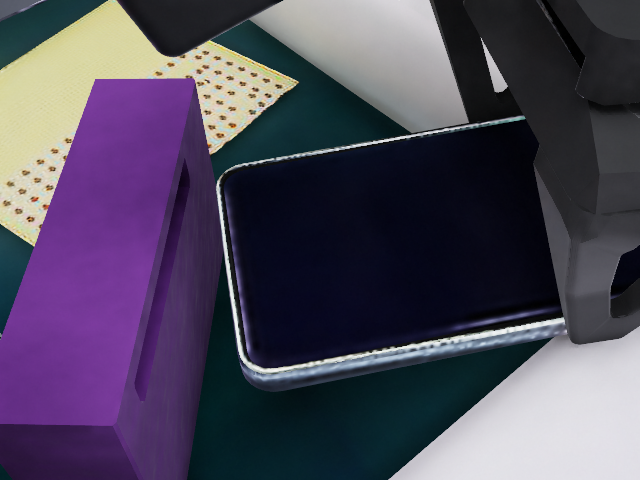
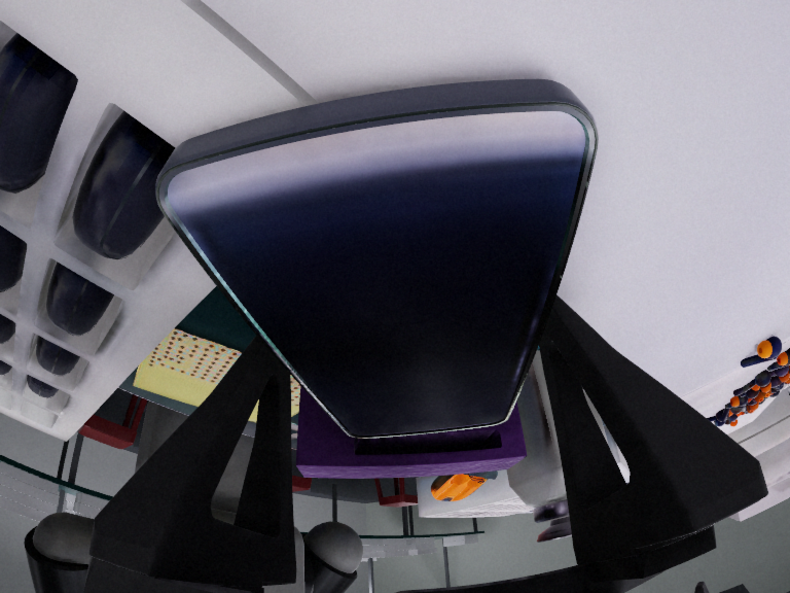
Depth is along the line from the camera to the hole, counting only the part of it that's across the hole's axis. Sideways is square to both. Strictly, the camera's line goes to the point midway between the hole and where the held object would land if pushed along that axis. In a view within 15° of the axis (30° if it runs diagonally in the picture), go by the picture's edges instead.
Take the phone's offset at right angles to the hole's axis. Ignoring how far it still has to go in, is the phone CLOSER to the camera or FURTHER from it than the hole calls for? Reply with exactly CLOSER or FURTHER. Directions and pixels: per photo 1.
FURTHER

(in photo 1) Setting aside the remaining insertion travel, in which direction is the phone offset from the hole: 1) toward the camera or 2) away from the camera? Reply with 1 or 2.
2

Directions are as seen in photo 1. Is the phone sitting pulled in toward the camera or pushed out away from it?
Pushed out away from the camera, 6 mm.

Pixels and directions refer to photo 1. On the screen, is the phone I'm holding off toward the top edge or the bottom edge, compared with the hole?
bottom

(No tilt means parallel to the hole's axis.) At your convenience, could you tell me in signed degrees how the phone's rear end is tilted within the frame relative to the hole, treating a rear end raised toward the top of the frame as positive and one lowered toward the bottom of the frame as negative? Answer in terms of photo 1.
+11°

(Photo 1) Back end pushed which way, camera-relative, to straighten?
Toward the camera.

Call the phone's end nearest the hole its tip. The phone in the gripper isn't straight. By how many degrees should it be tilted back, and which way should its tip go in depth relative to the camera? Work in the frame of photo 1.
7°, tip away from the camera
